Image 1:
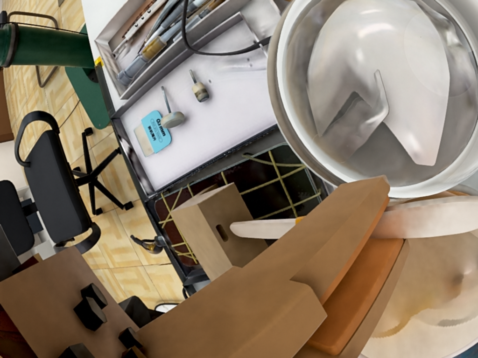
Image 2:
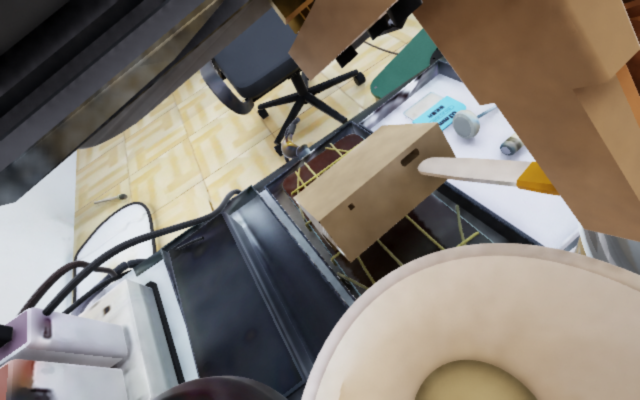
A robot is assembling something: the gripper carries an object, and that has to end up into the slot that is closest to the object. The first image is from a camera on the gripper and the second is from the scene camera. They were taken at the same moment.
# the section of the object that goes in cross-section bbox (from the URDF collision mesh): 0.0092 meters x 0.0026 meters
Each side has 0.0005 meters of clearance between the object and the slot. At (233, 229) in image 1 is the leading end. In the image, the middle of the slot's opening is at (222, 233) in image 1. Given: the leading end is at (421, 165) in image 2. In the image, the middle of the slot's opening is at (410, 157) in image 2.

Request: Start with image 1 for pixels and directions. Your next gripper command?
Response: Swing the object's rear end 3° farther from the camera, pivoting on its leading end. Roll it 9° clockwise, as seen from its rear end. Shift the object 2 mm down in the image and 3 mm closer to the camera. Then guide it straight in.

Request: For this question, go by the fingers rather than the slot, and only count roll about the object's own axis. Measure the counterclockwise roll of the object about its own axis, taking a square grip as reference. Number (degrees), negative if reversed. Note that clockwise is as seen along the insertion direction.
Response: 5
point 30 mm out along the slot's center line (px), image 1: (255, 232)
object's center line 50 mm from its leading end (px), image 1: (300, 227)
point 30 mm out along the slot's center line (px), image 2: (457, 163)
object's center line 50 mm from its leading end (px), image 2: (525, 173)
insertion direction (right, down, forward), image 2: [-0.28, -0.20, 0.94]
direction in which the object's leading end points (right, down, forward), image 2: [-0.26, -0.15, 0.95]
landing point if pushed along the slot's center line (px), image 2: (413, 164)
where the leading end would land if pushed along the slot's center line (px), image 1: (227, 229)

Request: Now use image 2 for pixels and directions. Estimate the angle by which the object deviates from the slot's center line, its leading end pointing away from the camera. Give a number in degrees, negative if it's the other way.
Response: 2

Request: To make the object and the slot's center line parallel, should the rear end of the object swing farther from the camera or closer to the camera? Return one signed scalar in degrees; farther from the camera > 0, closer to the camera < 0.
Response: 2
